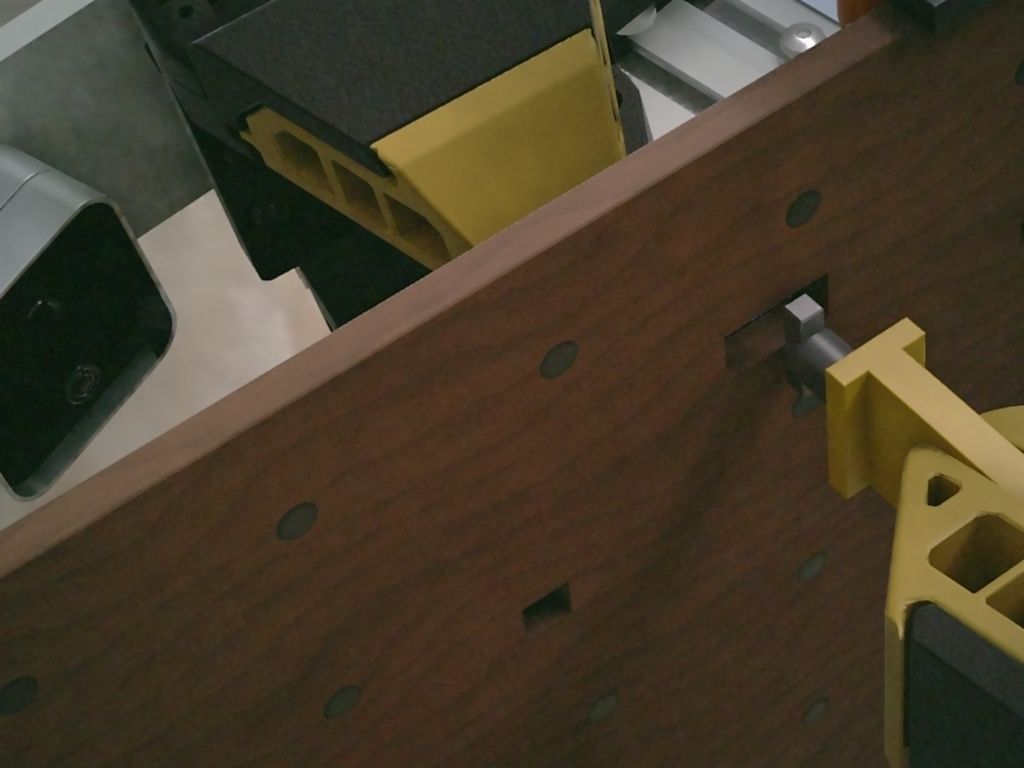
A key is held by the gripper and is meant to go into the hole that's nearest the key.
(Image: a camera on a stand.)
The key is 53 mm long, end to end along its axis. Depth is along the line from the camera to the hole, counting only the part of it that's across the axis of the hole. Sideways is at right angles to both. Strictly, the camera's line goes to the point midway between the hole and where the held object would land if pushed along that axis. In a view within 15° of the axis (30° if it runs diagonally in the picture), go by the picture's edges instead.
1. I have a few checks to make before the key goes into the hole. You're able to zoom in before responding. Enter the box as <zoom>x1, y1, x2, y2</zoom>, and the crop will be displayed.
<zoom>670, 140, 960, 430</zoom>
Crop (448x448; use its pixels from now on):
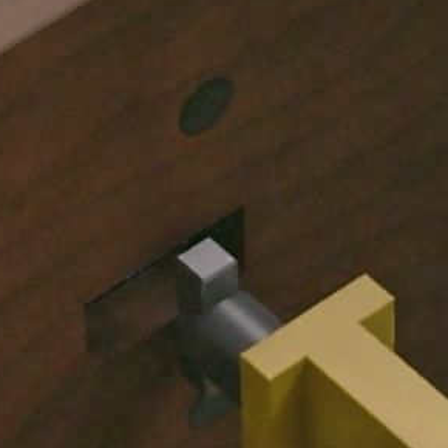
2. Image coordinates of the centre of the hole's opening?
(165, 288)
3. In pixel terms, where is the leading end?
(194, 305)
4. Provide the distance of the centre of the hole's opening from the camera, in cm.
39.2 cm
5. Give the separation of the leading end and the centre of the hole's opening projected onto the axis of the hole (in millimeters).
1.8 mm
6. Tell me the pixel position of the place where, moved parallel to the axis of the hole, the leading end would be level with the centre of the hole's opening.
(181, 294)
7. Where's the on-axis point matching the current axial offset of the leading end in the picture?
(177, 299)
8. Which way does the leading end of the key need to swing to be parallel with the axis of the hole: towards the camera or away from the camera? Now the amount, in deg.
towards, 1°
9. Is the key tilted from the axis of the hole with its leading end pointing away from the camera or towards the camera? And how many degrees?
away, 1°
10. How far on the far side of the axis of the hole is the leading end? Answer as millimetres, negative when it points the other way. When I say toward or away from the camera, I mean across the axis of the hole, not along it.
2.7
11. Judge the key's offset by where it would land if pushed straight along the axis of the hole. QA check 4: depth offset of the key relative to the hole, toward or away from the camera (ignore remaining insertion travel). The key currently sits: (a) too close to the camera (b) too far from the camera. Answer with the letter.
b
